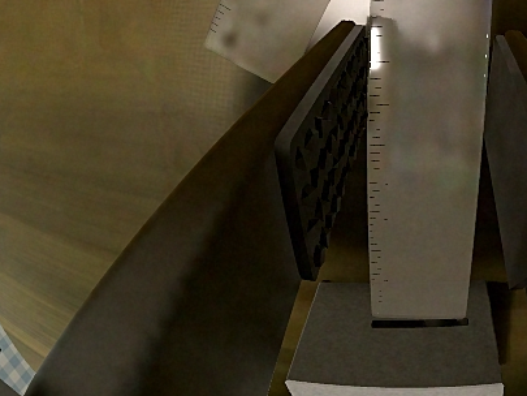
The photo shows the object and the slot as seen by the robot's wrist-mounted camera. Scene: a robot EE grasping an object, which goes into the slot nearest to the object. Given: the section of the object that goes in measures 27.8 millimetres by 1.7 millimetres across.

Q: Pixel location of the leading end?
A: [418, 318]
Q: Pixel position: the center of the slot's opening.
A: [419, 323]
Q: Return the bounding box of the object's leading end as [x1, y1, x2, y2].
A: [373, 313, 463, 321]
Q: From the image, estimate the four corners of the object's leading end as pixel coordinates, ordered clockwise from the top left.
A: [373, 313], [462, 317], [463, 321], [373, 317]
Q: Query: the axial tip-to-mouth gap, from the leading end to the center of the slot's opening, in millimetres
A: 3 mm
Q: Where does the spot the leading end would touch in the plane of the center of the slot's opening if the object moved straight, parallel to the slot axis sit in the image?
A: [419, 324]
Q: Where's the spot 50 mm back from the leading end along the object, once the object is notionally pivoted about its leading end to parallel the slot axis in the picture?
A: [402, 170]
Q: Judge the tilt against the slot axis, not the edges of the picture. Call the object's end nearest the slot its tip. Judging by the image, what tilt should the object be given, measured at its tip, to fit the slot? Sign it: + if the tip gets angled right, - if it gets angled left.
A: 6°
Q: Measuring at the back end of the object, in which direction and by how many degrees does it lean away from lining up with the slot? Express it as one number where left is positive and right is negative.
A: -6°
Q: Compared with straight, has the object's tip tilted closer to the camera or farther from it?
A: Closer to the camera.
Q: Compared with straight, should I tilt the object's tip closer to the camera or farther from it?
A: Farther from the camera.
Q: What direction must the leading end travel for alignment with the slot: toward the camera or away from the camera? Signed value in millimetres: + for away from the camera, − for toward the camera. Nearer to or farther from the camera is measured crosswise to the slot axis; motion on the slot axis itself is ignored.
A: 0
